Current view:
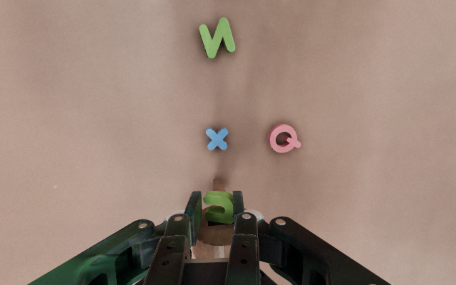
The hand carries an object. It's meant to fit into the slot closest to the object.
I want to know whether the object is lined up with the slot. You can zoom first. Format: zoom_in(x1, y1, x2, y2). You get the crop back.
zoom_in(190, 160, 290, 260)
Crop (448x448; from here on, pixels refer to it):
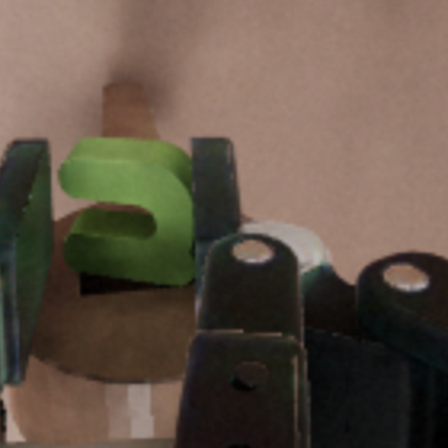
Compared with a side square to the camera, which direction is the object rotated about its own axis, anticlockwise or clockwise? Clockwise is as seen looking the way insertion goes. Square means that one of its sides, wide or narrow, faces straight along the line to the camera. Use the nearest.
clockwise
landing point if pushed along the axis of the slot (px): (139, 280)
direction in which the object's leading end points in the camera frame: [0.07, 0.97, 0.23]
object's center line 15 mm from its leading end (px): (132, 192)
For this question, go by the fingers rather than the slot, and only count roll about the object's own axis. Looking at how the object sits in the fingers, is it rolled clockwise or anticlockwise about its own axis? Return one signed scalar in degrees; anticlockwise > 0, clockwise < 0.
-13.7
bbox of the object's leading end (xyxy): [74, 250, 202, 288]
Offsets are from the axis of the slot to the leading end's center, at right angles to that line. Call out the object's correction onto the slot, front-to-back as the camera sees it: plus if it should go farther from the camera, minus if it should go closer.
+1.7 mm
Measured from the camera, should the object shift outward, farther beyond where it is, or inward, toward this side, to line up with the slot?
Outward
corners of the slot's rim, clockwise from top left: (77, 264), (213, 251), (220, 282), (77, 296)
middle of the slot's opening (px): (147, 273)
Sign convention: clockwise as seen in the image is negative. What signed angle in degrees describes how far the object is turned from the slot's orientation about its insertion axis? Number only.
-18.8
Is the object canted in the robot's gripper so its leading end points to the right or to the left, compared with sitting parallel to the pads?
right
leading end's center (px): (138, 268)
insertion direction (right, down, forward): [0.04, 0.97, 0.25]
